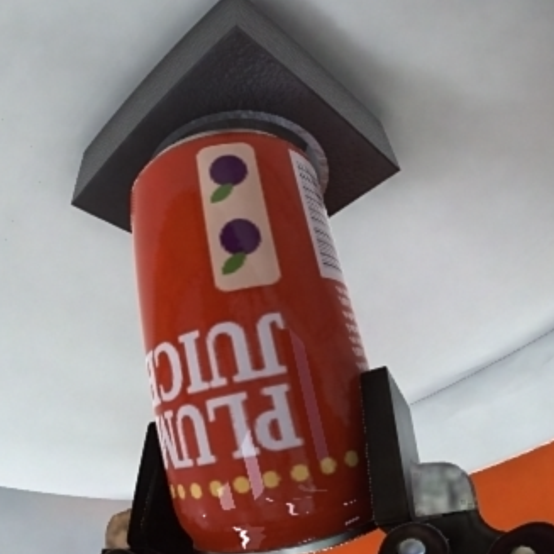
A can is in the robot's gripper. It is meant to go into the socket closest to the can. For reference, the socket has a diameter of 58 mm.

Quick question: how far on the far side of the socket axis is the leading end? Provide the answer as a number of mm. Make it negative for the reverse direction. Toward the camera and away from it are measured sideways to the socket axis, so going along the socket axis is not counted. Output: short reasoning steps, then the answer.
Leading end at (220, 176), socket at (237, 185)
Gap along the axis ≈ 9.1 mm
Pushed straight in, it lands at (220, 157)
Its miss has a component of 29.3 px towards the camera
Scale that way ≈ 2.16 px/mm
Offset = 29.3 / 2.16 = 13.6 mm
=> -13.6
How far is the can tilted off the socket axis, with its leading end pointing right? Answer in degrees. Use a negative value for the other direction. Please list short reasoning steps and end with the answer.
Leading end at (220, 176)
50 mm back along its center line: (249, 332)
If it were straight, that would be at (229, 319)
The difference has a component of 18.6 px right
At about 3.87 px/mm, that's 18.6 / 3.87 = 4.8 mm
Its tail end leans asin(4.8 / 50) = 6° that way, so its leading end points left
=> -6
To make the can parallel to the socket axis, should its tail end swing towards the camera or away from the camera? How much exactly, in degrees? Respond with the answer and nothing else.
Towards, 13°
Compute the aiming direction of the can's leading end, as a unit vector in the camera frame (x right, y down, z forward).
[-0.24, -0.90, 0.37]
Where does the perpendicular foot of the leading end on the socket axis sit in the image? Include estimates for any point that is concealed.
(239, 204)
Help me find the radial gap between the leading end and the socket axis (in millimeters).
14.5 mm
